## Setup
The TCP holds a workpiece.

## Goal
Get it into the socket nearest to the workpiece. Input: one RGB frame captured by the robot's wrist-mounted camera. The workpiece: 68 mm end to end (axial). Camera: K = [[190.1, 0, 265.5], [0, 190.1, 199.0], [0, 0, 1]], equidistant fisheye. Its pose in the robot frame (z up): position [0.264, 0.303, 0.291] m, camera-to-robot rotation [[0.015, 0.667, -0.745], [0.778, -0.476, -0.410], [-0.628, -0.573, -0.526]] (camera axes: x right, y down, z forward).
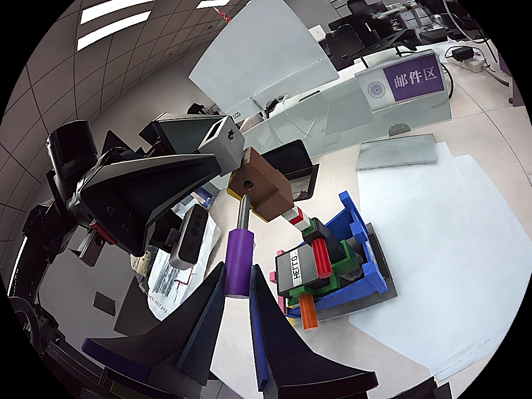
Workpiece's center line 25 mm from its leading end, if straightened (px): (243, 223)
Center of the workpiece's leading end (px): (245, 195)
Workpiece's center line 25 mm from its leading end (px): (242, 227)
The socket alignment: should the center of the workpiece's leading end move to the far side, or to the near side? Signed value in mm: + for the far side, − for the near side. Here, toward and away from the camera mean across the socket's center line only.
-4.5
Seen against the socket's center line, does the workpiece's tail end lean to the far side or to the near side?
Far side
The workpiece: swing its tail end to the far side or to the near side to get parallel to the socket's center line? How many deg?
10 deg to the near side
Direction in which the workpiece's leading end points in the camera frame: [0.02, -0.79, 0.61]
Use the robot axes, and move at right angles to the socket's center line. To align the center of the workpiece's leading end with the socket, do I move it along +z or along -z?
+z
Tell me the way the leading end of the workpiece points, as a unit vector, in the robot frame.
[-0.98, 0.15, 0.12]
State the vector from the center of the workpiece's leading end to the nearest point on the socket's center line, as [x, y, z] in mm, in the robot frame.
[0.0, 3.8, 2.5]
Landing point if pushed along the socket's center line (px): (246, 189)
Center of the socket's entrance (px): (248, 185)
